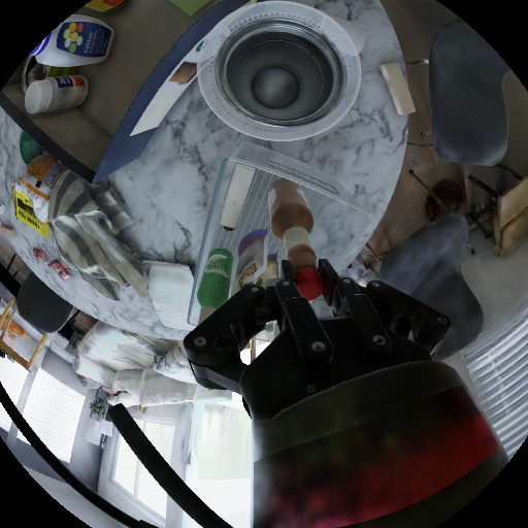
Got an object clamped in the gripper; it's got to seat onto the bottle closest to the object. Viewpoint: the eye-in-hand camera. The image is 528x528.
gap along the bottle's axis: 6.7 mm
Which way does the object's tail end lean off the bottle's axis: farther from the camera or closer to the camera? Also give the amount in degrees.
farther, 1 degree
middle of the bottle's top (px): (304, 275)
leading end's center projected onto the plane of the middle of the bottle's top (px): (304, 273)
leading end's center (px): (305, 279)
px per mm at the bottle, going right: 1.2
